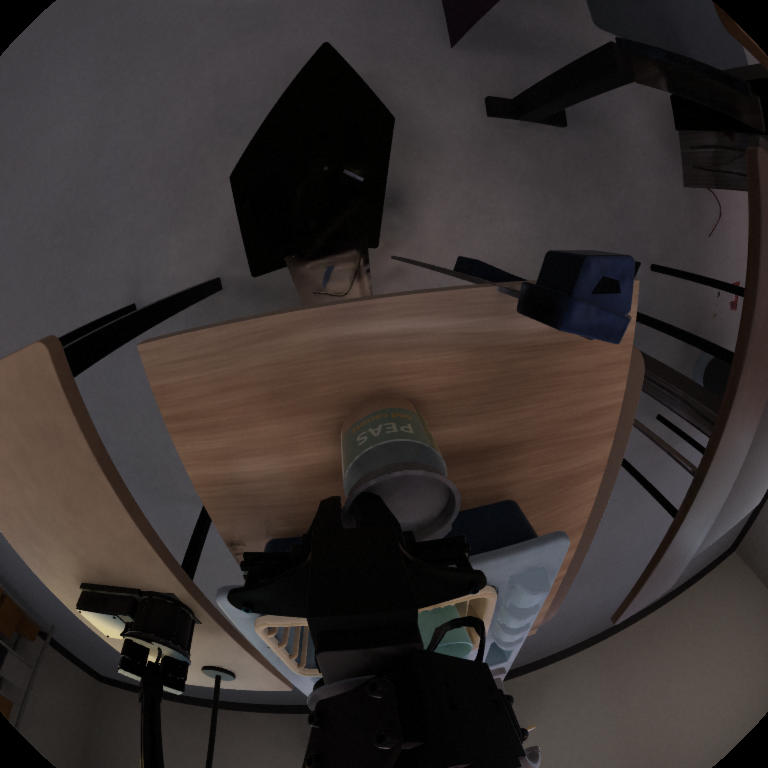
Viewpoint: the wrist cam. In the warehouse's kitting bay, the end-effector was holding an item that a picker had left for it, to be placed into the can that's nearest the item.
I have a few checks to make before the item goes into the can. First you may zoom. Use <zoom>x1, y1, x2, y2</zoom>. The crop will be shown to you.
<zoom>340, 360, 520, 540</zoom>
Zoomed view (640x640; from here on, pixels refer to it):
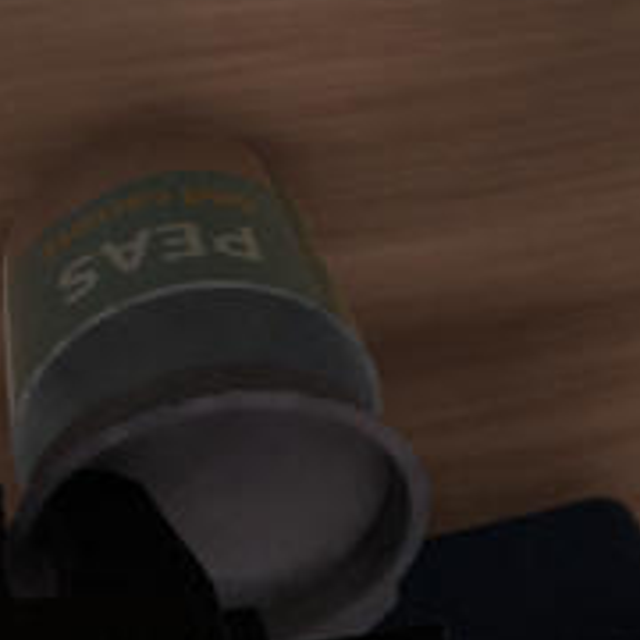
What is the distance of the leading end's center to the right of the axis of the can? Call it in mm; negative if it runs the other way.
-0.9
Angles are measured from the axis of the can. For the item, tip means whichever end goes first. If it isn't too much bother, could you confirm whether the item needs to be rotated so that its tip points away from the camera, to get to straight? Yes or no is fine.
Yes
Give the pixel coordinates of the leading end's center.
[210, 501]
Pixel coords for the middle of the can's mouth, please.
[200, 437]
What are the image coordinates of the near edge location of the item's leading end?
[177, 369]
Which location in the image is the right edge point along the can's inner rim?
[375, 392]
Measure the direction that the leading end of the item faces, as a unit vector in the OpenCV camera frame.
[-0.14, -0.47, 0.87]
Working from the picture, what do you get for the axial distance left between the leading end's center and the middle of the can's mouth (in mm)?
13.9 mm
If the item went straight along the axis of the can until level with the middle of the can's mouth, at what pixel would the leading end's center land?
[197, 446]
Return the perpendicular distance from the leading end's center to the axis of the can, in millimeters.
1.9 mm
